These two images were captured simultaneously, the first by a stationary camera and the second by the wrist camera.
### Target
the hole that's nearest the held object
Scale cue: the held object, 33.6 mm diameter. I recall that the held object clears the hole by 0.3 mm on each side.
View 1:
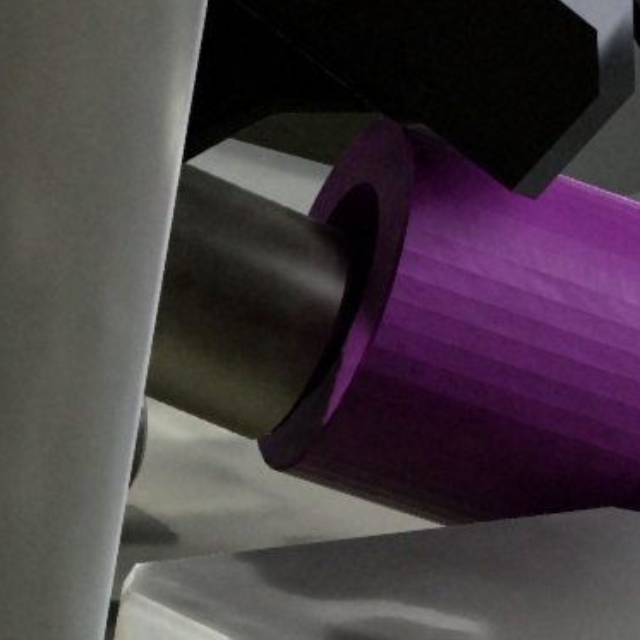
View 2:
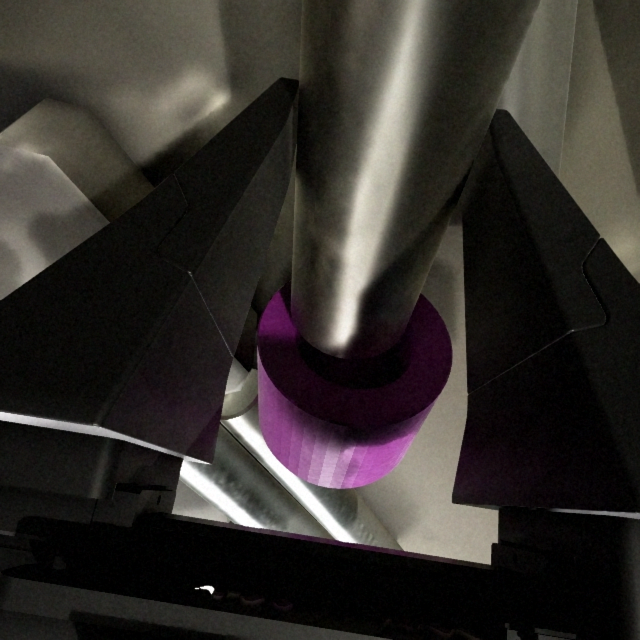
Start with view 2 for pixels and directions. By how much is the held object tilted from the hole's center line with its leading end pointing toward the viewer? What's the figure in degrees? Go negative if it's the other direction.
-5
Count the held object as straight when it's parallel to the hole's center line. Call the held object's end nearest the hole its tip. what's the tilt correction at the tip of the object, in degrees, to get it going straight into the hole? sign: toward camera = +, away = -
+5°
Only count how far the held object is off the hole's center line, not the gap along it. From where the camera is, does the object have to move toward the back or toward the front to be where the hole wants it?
front
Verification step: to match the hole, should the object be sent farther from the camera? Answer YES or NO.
NO
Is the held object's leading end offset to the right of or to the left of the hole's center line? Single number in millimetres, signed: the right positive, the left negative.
-4
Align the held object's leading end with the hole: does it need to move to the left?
No
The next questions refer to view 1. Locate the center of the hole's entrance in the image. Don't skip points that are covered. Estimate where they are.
(329, 291)
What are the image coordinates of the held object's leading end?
(299, 336)
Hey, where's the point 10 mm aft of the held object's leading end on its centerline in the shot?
(239, 311)
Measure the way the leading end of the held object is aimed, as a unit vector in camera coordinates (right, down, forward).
[0.89, 0.38, 0.26]
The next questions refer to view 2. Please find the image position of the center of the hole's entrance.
(355, 335)
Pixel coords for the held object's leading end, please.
(349, 309)
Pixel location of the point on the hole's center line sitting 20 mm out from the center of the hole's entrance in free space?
(367, 289)
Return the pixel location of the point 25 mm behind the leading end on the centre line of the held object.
(361, 252)
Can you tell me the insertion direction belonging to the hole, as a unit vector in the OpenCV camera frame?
[-0.09, 0.61, 0.79]
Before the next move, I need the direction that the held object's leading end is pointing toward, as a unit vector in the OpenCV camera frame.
[-0.07, 0.54, 0.84]
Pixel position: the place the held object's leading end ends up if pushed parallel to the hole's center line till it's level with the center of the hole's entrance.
(348, 314)
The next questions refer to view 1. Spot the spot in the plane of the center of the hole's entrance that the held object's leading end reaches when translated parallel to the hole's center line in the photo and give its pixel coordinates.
(313, 341)
